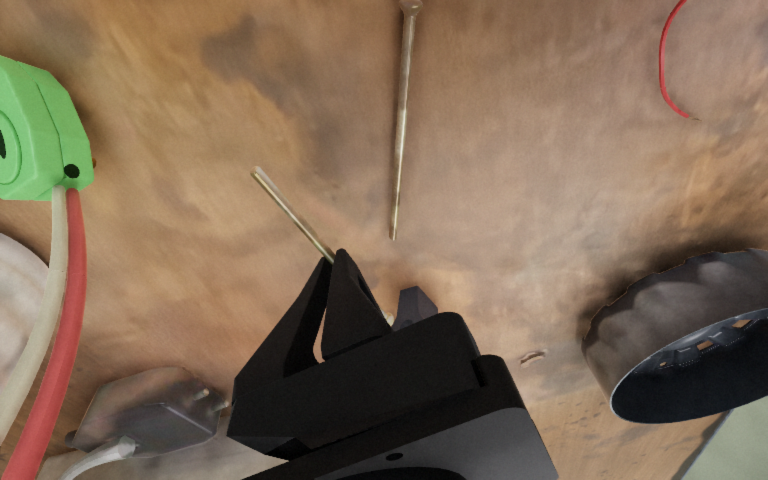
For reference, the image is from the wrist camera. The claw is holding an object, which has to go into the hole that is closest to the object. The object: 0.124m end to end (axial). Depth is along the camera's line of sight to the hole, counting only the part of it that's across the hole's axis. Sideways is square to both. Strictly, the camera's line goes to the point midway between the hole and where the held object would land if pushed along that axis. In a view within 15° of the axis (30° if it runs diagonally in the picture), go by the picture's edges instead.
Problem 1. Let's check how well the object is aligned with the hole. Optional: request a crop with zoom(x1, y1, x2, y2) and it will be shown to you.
zoom(350, 290, 450, 390)
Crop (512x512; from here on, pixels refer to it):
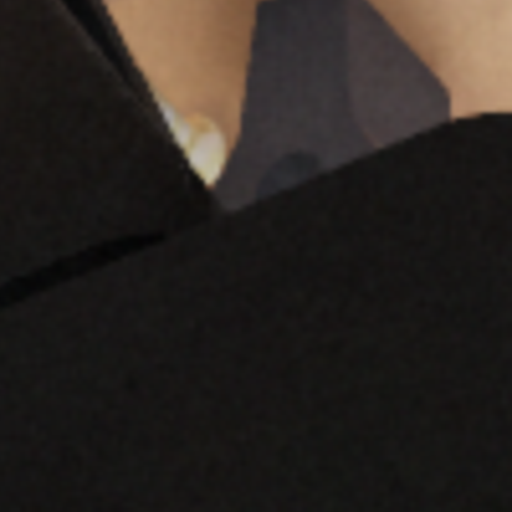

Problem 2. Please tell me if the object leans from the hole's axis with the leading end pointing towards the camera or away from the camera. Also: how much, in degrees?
Away, 11 deg

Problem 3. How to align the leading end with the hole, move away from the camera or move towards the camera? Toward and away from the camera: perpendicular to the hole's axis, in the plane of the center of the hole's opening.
Towards

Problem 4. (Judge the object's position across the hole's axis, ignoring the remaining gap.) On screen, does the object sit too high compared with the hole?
No

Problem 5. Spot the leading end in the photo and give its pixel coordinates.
x=193, y=158

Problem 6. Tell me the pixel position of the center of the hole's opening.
x=289, y=191

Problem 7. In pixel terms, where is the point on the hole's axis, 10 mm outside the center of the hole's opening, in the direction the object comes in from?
x=244, y=148

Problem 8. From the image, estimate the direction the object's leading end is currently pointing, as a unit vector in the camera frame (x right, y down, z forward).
[0.38, 0.57, 0.73]

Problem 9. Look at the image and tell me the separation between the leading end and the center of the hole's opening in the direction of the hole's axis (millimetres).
10.5 mm

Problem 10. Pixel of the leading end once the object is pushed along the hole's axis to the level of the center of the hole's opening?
x=241, y=202
